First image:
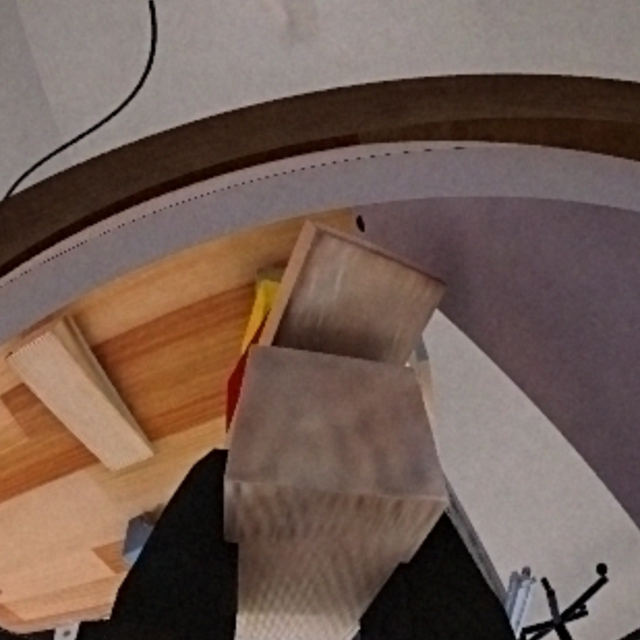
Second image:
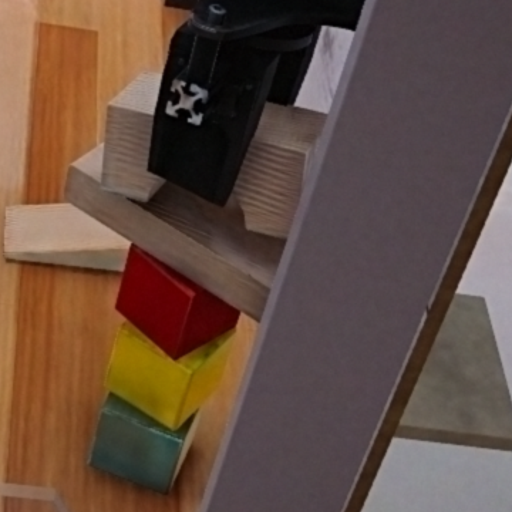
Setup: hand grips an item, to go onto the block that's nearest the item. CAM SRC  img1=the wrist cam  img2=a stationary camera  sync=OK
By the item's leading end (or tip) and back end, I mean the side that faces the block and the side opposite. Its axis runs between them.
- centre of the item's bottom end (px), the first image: (307, 469)
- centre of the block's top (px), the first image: (300, 443)
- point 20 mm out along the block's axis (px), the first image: (314, 506)
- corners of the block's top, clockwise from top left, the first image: (316, 227), (450, 284), (294, 568), (199, 556)
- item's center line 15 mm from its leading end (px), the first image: (307, 527)
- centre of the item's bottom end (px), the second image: (210, 196)
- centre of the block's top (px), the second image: (211, 214)
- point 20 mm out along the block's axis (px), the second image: (226, 164)
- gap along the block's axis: 7.1 mm
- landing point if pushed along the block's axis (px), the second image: (206, 214)
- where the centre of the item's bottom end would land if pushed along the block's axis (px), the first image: (303, 449)
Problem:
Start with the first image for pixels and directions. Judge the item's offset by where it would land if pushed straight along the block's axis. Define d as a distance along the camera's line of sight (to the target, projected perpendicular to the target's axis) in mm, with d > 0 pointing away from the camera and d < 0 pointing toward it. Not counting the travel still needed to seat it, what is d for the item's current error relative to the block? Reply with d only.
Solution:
1.8
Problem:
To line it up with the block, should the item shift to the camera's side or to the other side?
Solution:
the camera's side
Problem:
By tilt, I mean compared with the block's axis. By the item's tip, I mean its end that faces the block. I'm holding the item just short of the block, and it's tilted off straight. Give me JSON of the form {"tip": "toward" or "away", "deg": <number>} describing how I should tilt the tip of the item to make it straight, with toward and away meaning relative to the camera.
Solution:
{"tip": "away", "deg": 6.9}
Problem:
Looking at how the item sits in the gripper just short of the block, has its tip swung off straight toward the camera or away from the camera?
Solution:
Its tip has swung 6.9° toward the camera.
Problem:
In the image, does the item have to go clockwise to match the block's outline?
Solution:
Yes.
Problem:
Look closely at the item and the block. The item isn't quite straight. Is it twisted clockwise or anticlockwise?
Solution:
anticlockwise
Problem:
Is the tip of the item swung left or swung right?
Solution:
It's swung right.
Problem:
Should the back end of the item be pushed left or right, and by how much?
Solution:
Right, 10.1°
